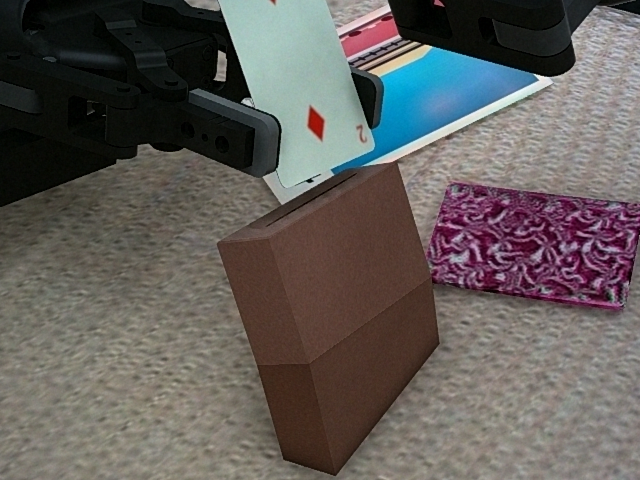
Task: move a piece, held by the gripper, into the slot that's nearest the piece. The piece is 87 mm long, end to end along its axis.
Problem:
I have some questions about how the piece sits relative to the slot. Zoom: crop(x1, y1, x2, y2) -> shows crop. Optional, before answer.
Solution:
crop(210, 30, 520, 340)
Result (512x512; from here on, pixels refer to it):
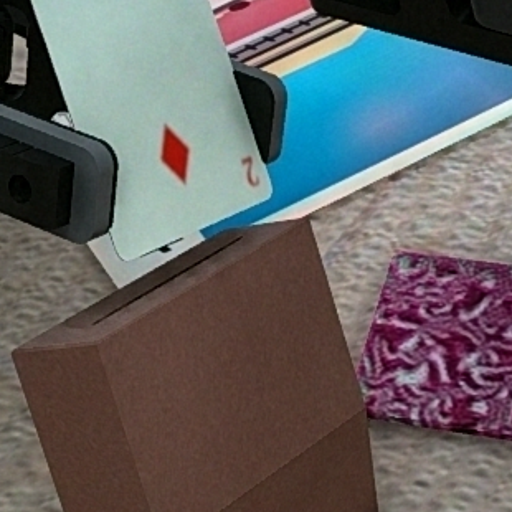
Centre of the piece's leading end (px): (200, 229)
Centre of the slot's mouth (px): (169, 279)
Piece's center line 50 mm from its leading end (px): (125, 13)
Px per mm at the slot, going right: 4.4

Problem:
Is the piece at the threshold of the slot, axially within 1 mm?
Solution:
No
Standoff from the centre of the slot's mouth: 11.0 mm
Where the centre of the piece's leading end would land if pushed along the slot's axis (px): (215, 275)

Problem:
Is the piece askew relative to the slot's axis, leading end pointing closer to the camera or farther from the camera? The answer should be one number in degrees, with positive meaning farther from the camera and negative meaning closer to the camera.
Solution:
-6.8

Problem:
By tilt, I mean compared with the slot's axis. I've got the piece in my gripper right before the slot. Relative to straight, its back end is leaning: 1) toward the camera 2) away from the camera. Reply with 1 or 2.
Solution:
2

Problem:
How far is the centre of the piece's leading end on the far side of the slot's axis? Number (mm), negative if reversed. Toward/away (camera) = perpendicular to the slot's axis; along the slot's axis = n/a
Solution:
-10.6

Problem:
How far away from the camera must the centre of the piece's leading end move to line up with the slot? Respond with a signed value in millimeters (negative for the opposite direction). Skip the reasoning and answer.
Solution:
+10.6

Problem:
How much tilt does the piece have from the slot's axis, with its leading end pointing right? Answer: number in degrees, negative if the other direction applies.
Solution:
+1.9

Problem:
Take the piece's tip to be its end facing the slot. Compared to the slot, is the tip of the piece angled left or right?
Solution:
Right.
